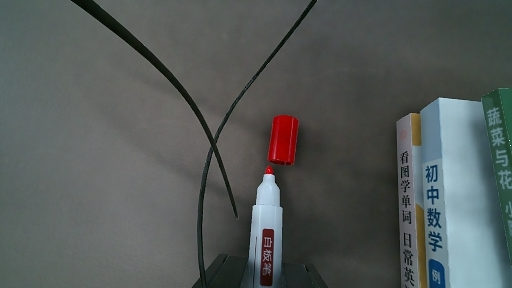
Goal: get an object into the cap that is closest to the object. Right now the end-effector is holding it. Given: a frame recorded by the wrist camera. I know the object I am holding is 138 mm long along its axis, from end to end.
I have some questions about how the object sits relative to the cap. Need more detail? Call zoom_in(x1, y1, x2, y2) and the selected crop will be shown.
zoom_in(220, 130, 320, 230)
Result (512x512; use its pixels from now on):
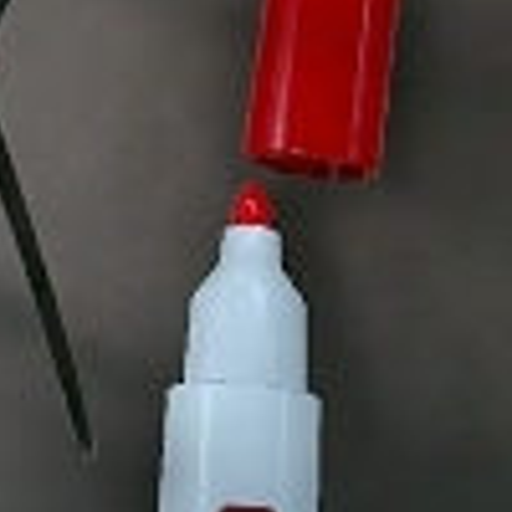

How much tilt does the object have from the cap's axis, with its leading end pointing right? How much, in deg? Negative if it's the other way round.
-5.2

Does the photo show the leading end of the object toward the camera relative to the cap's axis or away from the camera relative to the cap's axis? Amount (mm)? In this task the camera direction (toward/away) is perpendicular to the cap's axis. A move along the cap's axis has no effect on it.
Hard to tell from this view: probably between 10.0 mm toward and 7.0 mm away. A closer look or another angle would help.
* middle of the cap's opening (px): [309, 167]
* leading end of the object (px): [253, 185]
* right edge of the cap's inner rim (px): [366, 175]
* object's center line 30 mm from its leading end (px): [241, 450]
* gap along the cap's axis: 3.6 mm
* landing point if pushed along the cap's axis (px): [258, 155]
